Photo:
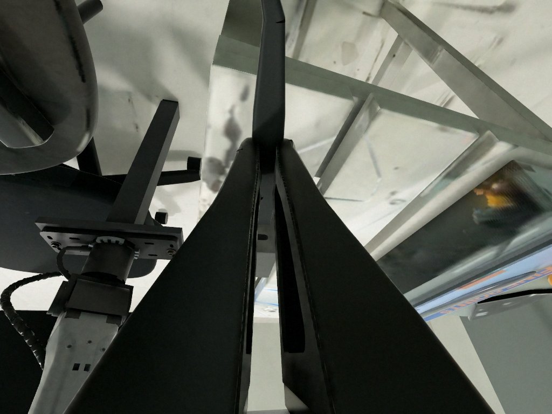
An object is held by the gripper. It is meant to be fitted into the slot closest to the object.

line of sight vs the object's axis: 26.8 deg
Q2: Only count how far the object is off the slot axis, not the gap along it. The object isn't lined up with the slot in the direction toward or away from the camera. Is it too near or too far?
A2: Too far
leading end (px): [263, 222]
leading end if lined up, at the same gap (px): [260, 228]
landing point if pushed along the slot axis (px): [260, 231]
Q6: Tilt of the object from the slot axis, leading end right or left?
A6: right
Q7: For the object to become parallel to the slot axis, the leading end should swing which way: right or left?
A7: left
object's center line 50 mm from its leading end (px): [266, 153]
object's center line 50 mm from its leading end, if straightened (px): [286, 139]
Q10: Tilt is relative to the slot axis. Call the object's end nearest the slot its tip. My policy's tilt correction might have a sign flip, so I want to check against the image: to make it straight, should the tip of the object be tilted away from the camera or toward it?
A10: The tip should be tilted toward the camera.
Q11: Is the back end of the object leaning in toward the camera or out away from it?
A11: toward
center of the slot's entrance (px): [258, 236]
